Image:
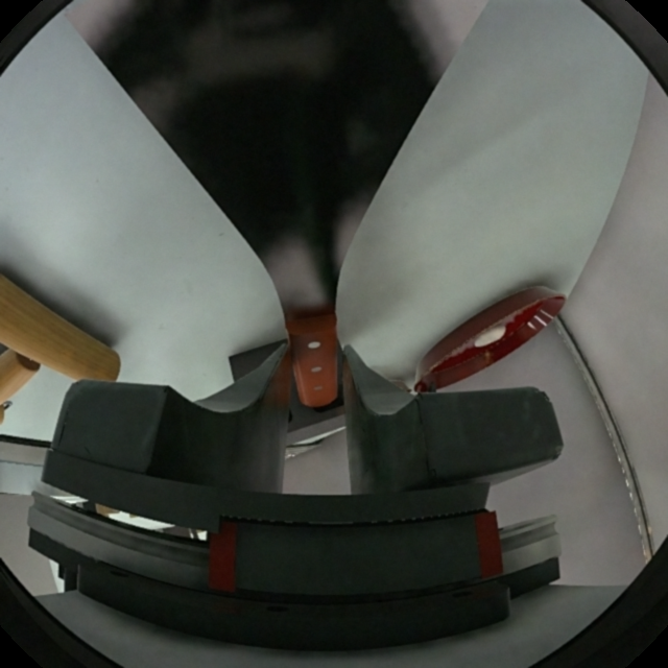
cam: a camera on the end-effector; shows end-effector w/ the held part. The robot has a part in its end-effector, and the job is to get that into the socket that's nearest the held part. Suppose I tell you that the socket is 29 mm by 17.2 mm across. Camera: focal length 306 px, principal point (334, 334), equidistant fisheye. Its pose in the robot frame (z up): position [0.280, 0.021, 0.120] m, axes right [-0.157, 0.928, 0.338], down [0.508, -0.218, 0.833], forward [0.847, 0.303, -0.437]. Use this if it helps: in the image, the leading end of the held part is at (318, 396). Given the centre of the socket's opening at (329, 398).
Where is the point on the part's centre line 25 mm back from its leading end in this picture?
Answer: (317, 386)
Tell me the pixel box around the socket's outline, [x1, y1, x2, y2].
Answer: [310, 384, 349, 412]
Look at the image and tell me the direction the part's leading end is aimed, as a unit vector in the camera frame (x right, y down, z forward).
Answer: [-0.02, 0.48, 0.88]
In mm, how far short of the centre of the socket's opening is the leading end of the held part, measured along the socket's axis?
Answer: Unclear from this far: probably 0 to 20 mm. A closer look would settle it.
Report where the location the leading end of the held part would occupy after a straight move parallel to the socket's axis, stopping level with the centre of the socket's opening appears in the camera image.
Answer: (318, 397)
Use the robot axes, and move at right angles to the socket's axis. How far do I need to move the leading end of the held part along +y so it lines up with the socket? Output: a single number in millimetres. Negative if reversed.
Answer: 8.1
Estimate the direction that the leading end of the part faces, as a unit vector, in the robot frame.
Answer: [0.99, 0.14, 0.01]
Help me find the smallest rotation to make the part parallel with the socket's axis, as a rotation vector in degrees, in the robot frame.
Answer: [0, 1, 0]
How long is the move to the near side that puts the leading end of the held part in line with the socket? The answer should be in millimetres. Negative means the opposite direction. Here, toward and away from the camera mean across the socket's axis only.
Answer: 0.7
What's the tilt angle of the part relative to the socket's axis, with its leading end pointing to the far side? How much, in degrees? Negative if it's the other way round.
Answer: -1
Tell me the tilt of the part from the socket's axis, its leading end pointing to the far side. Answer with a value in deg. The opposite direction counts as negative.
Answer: -1
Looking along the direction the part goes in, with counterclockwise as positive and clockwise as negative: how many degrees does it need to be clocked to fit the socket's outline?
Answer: 9°
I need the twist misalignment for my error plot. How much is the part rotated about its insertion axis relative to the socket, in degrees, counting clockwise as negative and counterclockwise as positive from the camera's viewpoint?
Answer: -9°
